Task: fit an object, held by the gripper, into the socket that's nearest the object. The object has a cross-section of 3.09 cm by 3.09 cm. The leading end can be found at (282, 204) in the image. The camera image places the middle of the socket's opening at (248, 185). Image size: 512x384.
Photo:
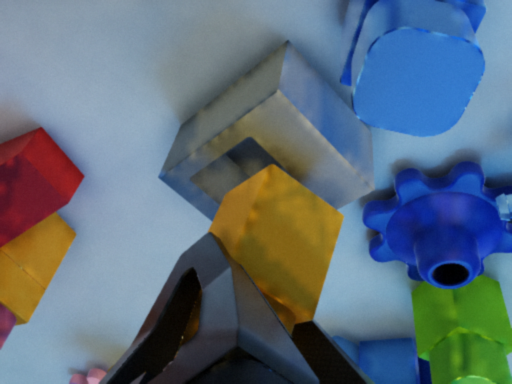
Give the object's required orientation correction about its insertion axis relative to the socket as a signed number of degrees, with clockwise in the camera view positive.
10°
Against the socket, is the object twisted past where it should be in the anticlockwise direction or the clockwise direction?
anticlockwise
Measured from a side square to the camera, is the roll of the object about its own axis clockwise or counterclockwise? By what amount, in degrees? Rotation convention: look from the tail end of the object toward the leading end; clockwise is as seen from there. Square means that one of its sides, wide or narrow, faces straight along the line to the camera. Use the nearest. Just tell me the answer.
25 degrees clockwise
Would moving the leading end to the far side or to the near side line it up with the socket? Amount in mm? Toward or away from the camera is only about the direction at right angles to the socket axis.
6 mm to the far side
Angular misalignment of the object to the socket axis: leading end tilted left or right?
Right
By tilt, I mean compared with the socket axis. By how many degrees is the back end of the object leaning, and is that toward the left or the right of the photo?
10°, toward the left.
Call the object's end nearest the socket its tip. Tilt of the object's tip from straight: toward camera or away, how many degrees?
Toward, 14°
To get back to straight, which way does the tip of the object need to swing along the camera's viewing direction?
Away from the camera
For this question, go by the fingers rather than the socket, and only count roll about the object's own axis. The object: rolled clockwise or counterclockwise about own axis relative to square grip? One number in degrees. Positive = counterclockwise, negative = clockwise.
10
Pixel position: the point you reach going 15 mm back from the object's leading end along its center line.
(268, 241)
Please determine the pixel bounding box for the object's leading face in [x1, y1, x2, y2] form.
[224, 162, 346, 239]
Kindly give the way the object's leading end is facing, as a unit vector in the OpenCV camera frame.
[0.34, -0.77, 0.54]
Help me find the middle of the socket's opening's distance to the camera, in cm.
18.6 cm
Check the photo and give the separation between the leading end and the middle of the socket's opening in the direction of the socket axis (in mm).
13
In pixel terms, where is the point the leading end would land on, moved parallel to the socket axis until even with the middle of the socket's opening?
(286, 180)
